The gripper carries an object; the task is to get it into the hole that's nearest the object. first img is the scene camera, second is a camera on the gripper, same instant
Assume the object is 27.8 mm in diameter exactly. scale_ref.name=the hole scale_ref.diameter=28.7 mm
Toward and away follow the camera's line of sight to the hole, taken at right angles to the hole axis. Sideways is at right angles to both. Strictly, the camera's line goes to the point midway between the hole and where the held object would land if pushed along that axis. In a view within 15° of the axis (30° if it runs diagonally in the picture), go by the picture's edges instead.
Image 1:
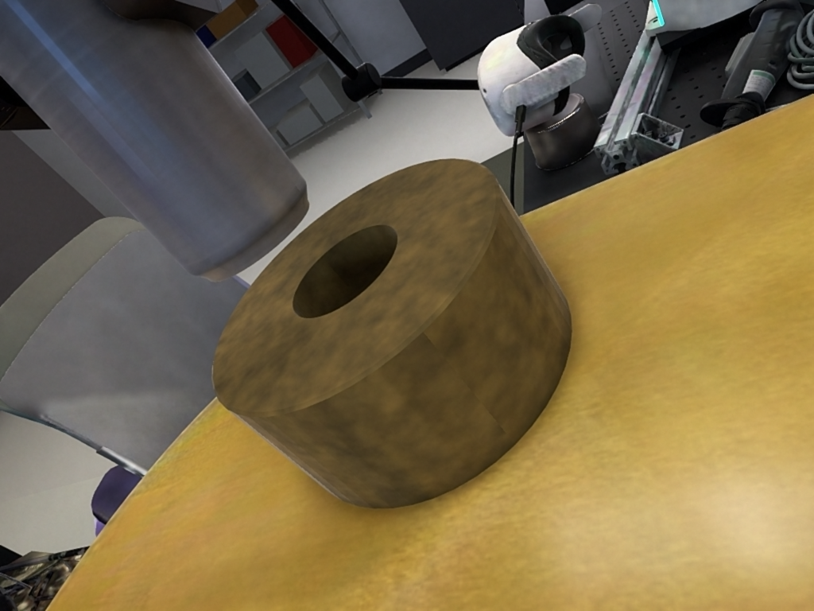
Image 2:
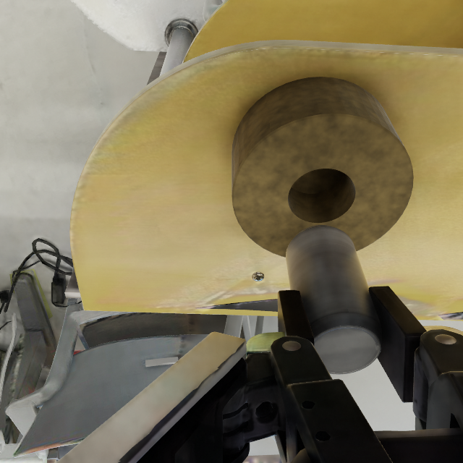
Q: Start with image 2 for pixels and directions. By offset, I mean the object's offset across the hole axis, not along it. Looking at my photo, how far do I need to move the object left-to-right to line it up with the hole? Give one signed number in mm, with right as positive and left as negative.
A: +5.9 mm
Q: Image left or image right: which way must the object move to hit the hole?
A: Image right
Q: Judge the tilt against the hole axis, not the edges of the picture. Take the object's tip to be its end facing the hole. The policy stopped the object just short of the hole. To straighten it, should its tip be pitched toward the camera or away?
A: Its tip should be pitched toward the camera.
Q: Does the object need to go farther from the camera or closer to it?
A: Closer to the camera, by 10.5 mm.
